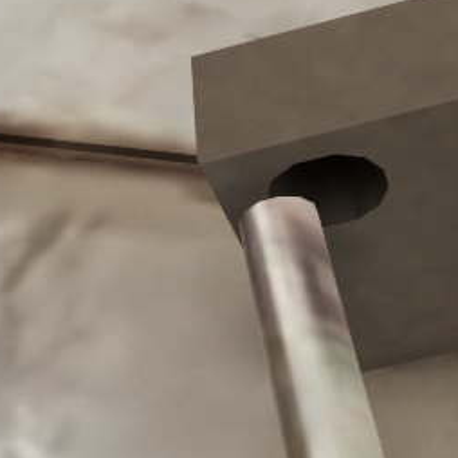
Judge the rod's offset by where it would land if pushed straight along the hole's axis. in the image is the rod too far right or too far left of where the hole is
too far left
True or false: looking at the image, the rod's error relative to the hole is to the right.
False
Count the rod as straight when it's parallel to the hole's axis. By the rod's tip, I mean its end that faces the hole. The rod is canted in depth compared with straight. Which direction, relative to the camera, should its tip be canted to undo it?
Away from the camera
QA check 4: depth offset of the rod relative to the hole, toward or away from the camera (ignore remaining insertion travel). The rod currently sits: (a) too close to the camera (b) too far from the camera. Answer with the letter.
a
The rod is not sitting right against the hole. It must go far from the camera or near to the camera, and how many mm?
Far from the camera, by 4.2 mm.
